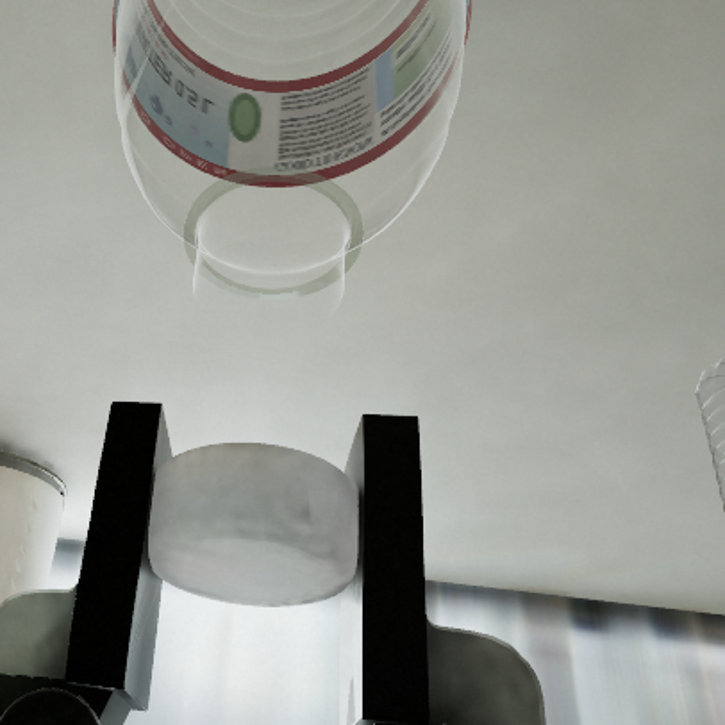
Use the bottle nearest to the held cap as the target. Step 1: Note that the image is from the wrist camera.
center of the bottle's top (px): (266, 292)
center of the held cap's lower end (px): (252, 495)
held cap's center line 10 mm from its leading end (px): (247, 562)
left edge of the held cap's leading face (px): (151, 486)
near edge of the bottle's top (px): (270, 237)
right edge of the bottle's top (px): (343, 296)

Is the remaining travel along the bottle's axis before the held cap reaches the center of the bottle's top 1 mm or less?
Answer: no
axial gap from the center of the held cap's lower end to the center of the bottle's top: 31 mm
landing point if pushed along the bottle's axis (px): (268, 316)

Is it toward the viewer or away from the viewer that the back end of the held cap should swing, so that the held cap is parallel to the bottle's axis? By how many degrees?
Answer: away, 3°

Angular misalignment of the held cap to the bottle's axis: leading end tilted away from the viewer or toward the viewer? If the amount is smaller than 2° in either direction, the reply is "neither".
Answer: away

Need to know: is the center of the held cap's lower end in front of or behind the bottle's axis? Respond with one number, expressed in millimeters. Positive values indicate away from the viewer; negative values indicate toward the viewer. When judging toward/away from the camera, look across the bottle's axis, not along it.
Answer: 6

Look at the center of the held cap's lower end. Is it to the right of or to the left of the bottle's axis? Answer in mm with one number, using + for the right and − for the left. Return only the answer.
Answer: 1

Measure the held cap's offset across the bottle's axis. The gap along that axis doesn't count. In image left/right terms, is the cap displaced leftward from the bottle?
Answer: No
